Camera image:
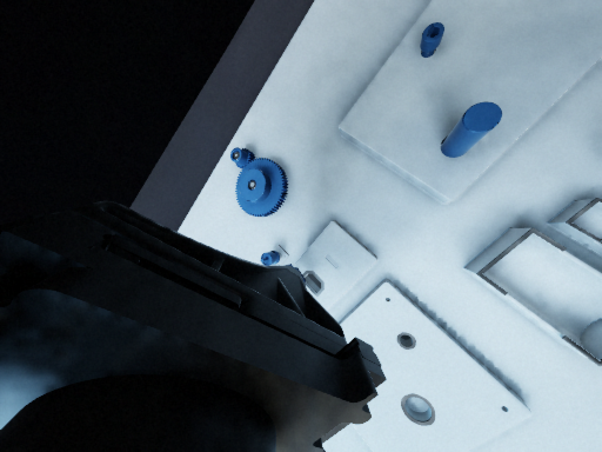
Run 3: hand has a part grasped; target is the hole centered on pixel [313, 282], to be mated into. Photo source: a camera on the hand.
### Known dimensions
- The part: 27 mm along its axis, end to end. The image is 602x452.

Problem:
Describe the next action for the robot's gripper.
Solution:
Swing the part's back end 3° toward the bottom of the picture, pivoting on its leading end. Move the part 9.3 mm to the right and 7.5 mm toward the bottom of the picture. Then guide it straight in.
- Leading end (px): (298, 275)
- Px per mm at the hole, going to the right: 1.0
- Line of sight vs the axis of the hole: 25°
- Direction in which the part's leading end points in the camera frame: [0.42, 0.07, 0.91]
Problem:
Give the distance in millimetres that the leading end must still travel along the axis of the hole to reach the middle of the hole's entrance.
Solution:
Hard to tell at this size: about 5 to 24 mm. A closer look would settle it.
